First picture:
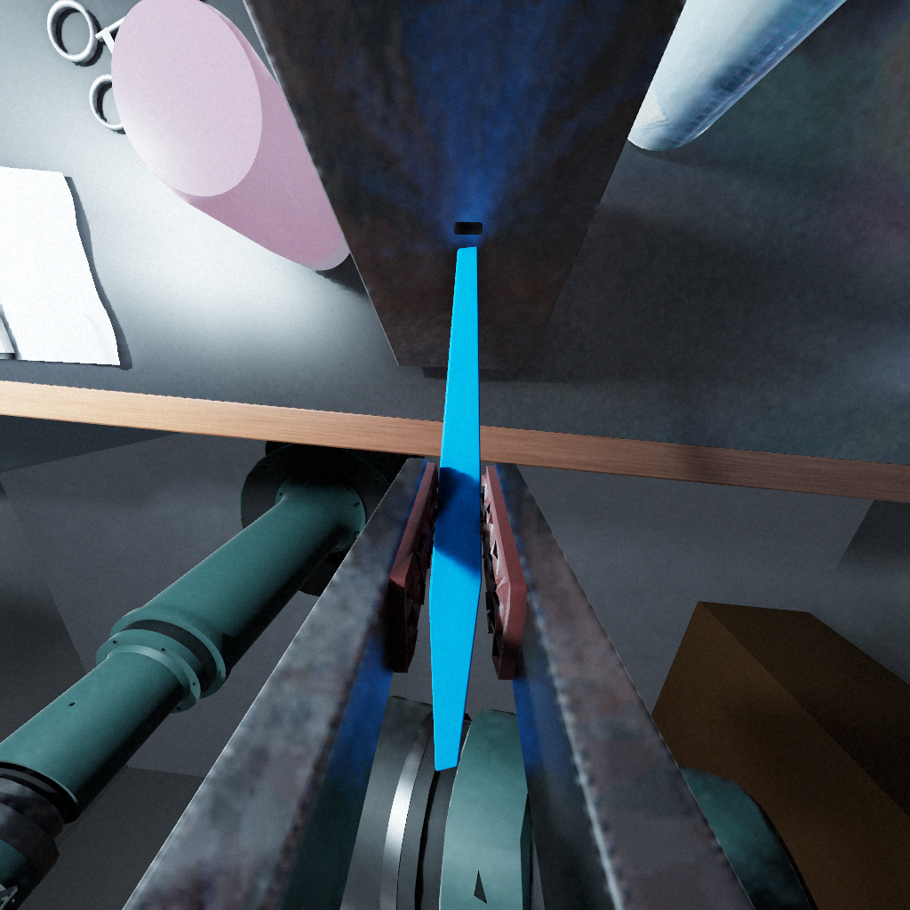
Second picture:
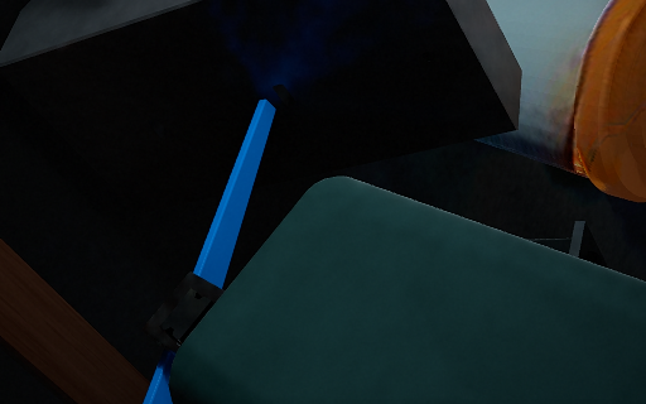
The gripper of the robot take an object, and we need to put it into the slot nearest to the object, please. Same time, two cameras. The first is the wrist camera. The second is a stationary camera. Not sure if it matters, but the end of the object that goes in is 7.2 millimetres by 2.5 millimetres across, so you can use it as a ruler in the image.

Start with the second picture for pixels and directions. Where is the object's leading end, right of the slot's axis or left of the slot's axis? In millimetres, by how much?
left, 3.8 mm
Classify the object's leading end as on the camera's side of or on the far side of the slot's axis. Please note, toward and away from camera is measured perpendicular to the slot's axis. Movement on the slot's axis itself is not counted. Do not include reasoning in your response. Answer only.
far side
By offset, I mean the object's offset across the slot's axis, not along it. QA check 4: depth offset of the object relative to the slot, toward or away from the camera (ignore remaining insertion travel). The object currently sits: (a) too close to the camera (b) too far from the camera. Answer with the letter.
b
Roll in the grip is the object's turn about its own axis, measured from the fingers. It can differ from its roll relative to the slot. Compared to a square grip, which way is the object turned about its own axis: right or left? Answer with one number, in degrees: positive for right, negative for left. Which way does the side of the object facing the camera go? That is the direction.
2
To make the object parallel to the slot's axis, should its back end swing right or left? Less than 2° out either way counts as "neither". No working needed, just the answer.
right
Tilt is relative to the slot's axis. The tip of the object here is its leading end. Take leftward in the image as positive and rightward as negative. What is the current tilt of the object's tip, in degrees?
-3°
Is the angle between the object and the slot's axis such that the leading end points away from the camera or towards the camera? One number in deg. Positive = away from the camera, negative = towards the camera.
-4
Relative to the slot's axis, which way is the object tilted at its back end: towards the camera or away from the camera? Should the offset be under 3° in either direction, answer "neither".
away
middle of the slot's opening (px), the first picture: (467, 228)
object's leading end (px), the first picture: (467, 249)
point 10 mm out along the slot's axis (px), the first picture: (466, 256)
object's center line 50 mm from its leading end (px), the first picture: (462, 408)
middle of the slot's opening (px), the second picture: (284, 94)
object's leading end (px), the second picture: (268, 103)
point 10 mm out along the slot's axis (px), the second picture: (277, 121)
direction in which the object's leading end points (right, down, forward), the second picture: [0.23, -0.80, 0.55]
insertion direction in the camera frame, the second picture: [0.16, -0.78, 0.61]
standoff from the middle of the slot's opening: 1.6 mm
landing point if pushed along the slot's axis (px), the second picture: (269, 99)
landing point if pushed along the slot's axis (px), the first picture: (468, 245)
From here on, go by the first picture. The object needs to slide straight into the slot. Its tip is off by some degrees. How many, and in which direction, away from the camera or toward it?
5 degrees, toward the camera.
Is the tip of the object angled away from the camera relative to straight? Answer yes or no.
no
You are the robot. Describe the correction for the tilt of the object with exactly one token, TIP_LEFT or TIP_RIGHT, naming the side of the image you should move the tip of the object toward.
TIP_RIGHT
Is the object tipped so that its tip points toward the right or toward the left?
Its tip points toward the left.
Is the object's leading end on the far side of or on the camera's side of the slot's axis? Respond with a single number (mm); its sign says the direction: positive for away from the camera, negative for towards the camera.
5.0
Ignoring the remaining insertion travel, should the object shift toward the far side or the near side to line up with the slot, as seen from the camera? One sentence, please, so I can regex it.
It should shift toward the near side.
